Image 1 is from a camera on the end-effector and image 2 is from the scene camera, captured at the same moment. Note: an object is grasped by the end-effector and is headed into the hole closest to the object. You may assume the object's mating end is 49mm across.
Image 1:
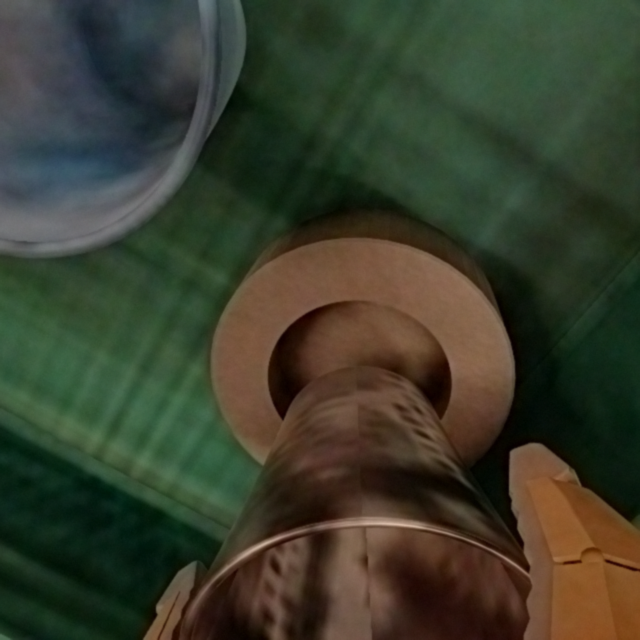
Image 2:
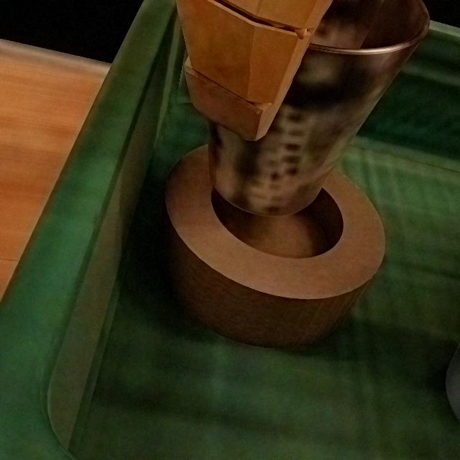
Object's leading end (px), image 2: [263, 179]
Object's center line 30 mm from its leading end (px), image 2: [279, 118]

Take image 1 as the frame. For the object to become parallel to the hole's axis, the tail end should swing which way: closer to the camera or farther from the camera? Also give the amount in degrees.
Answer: Farther, 1 deg

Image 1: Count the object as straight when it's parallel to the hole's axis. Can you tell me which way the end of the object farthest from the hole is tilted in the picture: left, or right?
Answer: Right

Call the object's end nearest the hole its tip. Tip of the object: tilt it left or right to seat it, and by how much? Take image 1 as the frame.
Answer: Right by 5°
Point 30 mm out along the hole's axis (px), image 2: [302, 145]
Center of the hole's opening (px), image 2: [278, 206]

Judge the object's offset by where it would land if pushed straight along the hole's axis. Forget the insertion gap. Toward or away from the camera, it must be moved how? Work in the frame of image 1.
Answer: Toward the camera
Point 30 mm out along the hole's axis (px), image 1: [349, 446]
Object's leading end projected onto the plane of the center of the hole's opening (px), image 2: [260, 186]

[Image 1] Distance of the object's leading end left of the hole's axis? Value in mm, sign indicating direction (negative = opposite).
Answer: -2.2

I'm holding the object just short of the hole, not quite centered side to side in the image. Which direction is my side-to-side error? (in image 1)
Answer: Rightward.
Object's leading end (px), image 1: [360, 428]
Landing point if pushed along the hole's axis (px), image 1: [360, 420]
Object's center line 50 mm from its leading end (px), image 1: [366, 557]
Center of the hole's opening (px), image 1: [357, 384]
